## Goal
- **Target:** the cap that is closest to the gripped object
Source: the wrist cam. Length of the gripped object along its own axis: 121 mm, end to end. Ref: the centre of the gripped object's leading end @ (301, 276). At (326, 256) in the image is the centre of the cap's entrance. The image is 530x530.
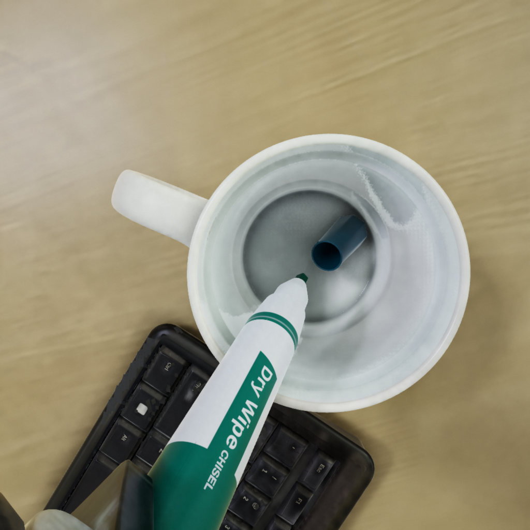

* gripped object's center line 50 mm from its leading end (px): (255, 360)
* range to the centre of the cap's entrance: 20.1 cm
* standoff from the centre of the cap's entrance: 29 mm
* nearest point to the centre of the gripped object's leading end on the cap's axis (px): (300, 283)
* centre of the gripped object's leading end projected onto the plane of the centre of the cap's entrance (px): (327, 249)
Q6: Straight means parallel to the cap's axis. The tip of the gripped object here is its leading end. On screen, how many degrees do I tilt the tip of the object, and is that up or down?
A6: 5.2°, down
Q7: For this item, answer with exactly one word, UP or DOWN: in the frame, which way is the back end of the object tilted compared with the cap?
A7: DOWN
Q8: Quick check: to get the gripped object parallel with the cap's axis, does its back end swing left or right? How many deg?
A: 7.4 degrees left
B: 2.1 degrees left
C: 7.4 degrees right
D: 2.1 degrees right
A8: A
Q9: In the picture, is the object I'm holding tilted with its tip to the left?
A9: Yes
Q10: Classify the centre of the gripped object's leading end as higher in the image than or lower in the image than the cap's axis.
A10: higher
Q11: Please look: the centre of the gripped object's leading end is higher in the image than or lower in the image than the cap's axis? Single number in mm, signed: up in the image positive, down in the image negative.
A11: 3
